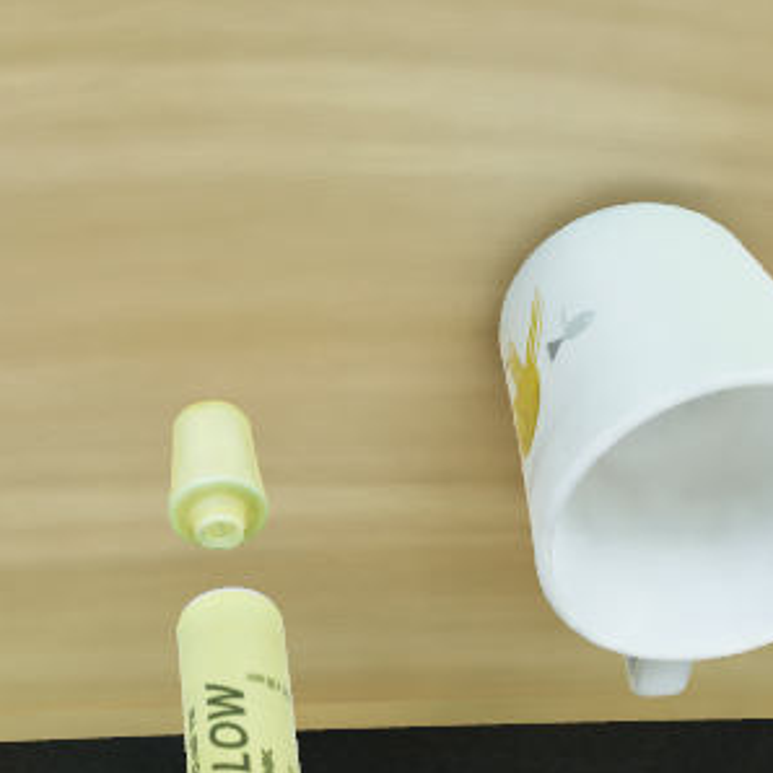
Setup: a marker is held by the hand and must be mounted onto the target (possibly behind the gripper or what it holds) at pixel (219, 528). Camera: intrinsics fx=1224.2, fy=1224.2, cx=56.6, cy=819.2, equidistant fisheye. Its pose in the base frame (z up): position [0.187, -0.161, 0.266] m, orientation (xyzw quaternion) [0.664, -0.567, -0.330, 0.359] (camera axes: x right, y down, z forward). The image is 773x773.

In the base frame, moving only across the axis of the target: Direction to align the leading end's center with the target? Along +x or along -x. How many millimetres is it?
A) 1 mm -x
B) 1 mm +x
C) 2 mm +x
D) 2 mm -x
C
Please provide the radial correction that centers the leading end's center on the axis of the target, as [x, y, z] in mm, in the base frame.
[2.2, 1.1, 0.0]
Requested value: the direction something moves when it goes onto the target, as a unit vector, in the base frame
[0.00, 0.00, -1.00]
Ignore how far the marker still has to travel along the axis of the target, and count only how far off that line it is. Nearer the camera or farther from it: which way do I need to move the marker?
Nearer the camera.
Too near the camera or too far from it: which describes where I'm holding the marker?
Too far from it.
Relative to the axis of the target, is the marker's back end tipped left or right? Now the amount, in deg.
right, 1°
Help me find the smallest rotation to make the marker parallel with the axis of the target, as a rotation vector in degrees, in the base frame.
[-1, -2, 0]
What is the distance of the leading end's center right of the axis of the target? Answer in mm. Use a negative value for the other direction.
0
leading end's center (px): (229, 621)
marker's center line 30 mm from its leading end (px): (243, 761)
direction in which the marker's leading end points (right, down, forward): [0.01, -0.84, 0.55]
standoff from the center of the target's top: 21 mm
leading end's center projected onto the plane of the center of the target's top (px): (222, 537)
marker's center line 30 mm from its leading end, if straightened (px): (238, 764)
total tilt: 2°
